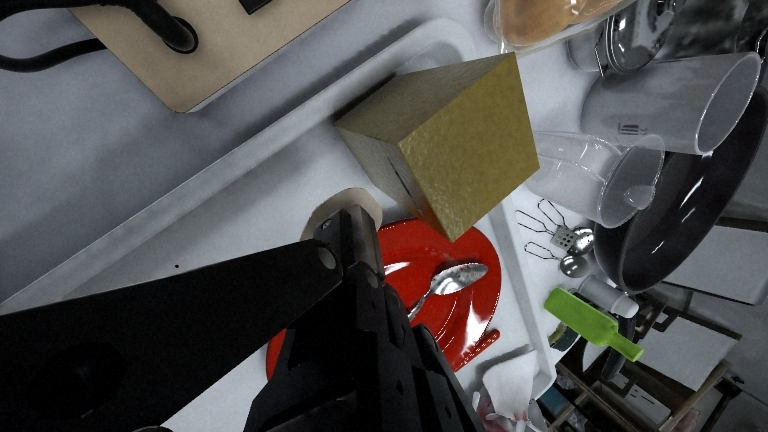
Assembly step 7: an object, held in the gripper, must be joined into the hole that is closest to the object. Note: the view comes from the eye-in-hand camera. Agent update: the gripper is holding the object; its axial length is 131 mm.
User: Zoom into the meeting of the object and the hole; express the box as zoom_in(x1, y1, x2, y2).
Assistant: zoom_in(290, 90, 450, 250)
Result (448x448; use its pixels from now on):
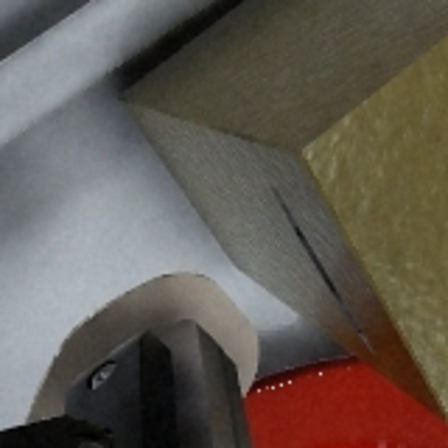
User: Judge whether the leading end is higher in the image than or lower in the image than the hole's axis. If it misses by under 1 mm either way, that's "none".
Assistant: Higher
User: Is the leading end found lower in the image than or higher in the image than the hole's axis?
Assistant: Higher
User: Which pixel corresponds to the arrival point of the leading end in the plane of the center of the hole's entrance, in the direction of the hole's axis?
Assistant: (311, 243)
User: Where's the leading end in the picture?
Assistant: (235, 304)
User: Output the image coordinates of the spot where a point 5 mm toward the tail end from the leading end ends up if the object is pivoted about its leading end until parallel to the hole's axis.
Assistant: (211, 323)
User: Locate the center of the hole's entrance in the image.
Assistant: (325, 276)
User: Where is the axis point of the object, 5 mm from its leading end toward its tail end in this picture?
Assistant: (212, 325)
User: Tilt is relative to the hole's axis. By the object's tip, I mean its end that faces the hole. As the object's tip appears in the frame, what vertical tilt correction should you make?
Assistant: Tip tilted down
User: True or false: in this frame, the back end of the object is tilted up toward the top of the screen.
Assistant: False
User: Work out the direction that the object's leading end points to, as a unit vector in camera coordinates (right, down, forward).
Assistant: [0.72, -0.69, 0.09]
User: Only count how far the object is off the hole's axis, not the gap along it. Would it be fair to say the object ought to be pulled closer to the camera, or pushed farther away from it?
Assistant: pushed
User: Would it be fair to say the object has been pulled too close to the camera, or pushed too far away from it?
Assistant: pulled
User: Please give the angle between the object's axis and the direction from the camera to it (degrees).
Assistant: 84°
